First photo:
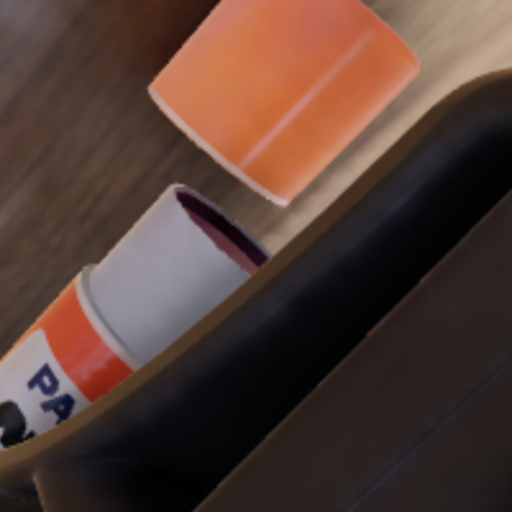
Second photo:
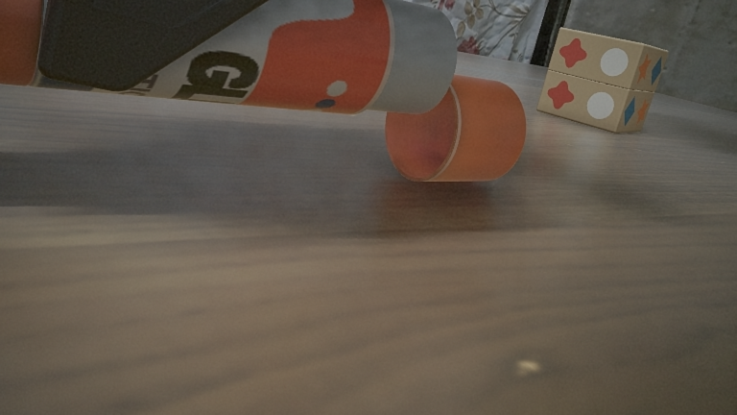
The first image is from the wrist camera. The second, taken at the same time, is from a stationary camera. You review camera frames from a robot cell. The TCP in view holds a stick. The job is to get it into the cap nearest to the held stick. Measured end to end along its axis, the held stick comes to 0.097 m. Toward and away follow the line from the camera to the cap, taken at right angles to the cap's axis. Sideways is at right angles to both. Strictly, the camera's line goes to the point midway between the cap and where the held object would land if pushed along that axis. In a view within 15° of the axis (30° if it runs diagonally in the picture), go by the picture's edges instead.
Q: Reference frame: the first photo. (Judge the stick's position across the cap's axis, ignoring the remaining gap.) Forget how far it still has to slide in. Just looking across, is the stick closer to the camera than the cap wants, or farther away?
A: closer

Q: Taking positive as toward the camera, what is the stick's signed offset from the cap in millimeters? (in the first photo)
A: +10.9 mm

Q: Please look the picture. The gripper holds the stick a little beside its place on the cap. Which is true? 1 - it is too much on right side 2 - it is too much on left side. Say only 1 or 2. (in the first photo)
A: 1
